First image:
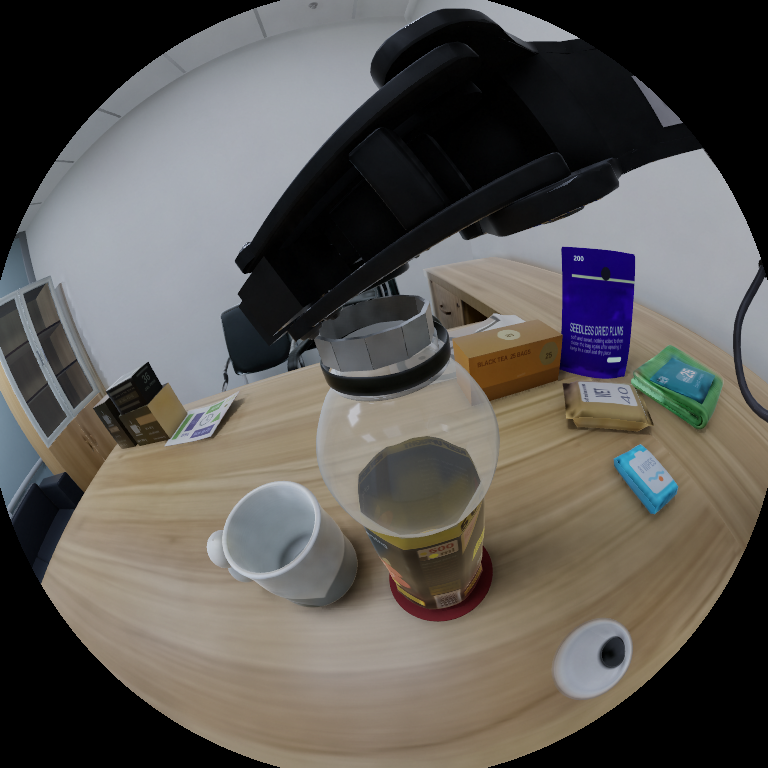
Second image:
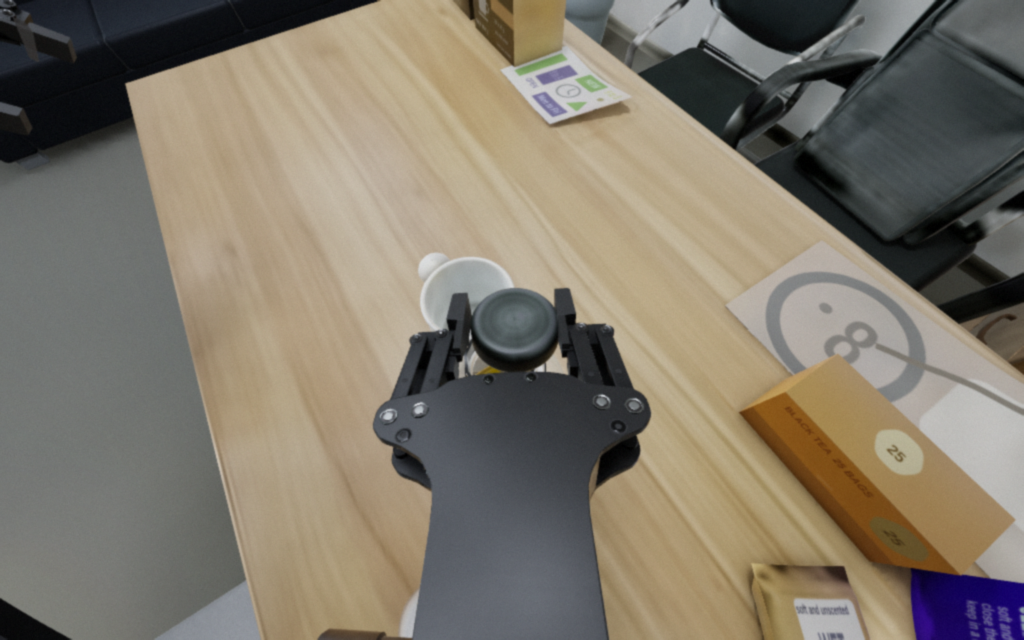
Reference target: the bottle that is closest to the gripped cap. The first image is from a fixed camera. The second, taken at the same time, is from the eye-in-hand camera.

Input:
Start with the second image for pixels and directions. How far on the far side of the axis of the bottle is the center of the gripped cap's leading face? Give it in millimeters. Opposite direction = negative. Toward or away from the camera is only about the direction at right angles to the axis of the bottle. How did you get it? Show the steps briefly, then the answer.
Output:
The second image: lower end at [515, 334], bottle at [500, 357]
The first image: lower end at [350, 291], bottle at [369, 314]
Let g be the gap along the axis, d the offset away from the second image's camera, and s the offset to the right in the second image
s ≈ 7.9 mm
In the second image it looks 9.9 mm out along the axis: 0.35 g + 0.93 d - 0.06 s = 9.9
In the first image it looks 8.9 mm out along the axis: 0.96 g + 0.13 d + 0.26 s = 8.9
Solving: g = 5.9 mm, d = 8.9 mm
So: 8.9

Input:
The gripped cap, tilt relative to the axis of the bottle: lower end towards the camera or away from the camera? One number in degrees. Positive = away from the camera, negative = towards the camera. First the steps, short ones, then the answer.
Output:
Lower end at [515, 334]
10 mm back along its center line: [514, 322]
If it were straight, that would be at [514, 325]
The difference has a component of 3.4 px away from the camera
At about 1.98 px/mm, that's 3.4 / 1.98 = 1.7 mm
Its top leans asin(1.7 / 10) = 10° that way, so its lower end points towards the camera
So: -10

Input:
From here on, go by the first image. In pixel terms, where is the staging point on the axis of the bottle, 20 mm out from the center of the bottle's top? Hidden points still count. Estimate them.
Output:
[351, 248]

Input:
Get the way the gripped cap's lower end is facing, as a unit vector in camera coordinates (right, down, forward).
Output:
[0.37, 0.82, 0.43]

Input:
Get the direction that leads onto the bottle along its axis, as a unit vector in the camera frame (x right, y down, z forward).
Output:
[0.23, 0.82, 0.53]

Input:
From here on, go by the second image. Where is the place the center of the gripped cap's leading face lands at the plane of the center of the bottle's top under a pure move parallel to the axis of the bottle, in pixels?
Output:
[515, 339]

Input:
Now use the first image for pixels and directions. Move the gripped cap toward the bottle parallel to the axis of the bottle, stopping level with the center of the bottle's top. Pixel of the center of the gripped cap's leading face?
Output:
[354, 308]

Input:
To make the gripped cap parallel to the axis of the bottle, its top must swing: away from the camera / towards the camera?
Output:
Towards

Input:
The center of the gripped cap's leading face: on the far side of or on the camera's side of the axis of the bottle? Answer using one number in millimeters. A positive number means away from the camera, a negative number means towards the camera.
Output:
11.2

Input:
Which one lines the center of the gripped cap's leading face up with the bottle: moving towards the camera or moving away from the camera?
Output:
Towards
